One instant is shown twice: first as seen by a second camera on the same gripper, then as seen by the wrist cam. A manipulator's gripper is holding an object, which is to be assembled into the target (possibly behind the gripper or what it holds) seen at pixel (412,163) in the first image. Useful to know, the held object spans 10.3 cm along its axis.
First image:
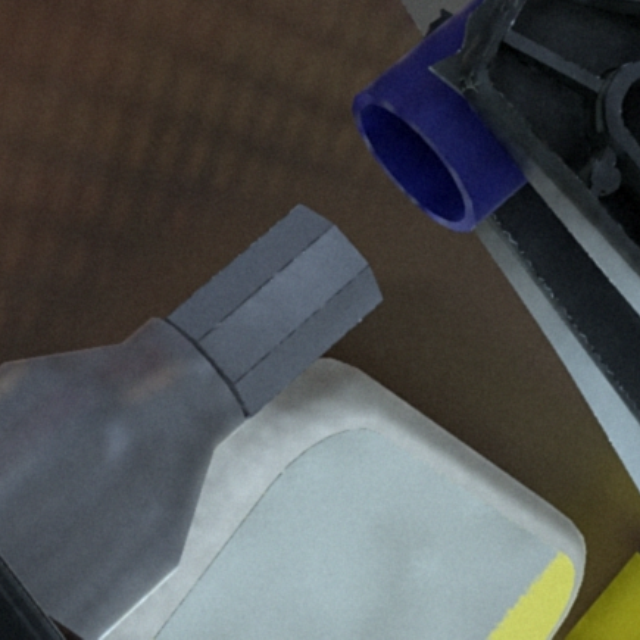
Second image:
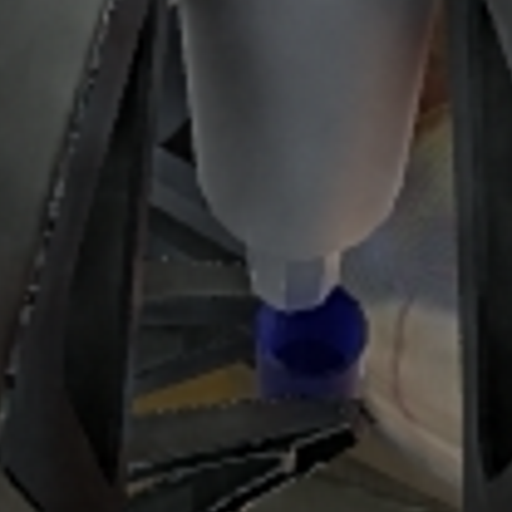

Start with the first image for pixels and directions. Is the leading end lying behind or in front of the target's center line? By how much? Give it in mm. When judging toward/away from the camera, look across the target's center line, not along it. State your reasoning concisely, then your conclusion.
The first image: leading end at (335, 256), target at (412, 163)
The second image: leading end at (292, 270), target at (311, 329)
Let g be the gap along the axis, d the offset away from the first image's camera, and s the offset downward in the first image
s ≈ 2.2 mm
In the first image it looks 12.2 mm out along the axis: 0.95 g + 0.32 d = 12.2
In the second image it looks 8.6 mm out along the axis: 0.44 g + 0.86 d - 0.26 s = 8.6
Solving: g = 11.2 mm, d = 4.9 mm
Answer: 4.9 mm behind
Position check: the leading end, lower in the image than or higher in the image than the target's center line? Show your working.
Leading end at (335, 256), target at (412, 163)
Gap along the axis ≈ 11.2 mm
Pushed straight in, it lands at (415, 189)
Its miss has a component of 21.8 px toward the bottom of the picture
Scale that way ≈ 9.76 px/mm
Offset = 21.8 / 9.76 = 2.2 mm
Answer: lower
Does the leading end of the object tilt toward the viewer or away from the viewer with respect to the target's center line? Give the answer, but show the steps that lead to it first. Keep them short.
If it were straight, the object would be seen about 76° from end-on
It's seen about 72° from end-on
Its rear end leans 76 - 72 = 4° toward the viewer, so its leading end points away from the viewer
Answer: away
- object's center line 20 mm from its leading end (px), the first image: (191, 382)
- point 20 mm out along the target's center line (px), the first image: (263, 286)
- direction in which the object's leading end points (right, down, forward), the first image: [0.74, -0.61, 0.28]
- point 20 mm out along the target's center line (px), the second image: (316, 268)
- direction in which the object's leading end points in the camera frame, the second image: [-0.03, 0.53, 0.85]
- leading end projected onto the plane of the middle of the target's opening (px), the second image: (291, 304)
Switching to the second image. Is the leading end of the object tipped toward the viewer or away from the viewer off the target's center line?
away
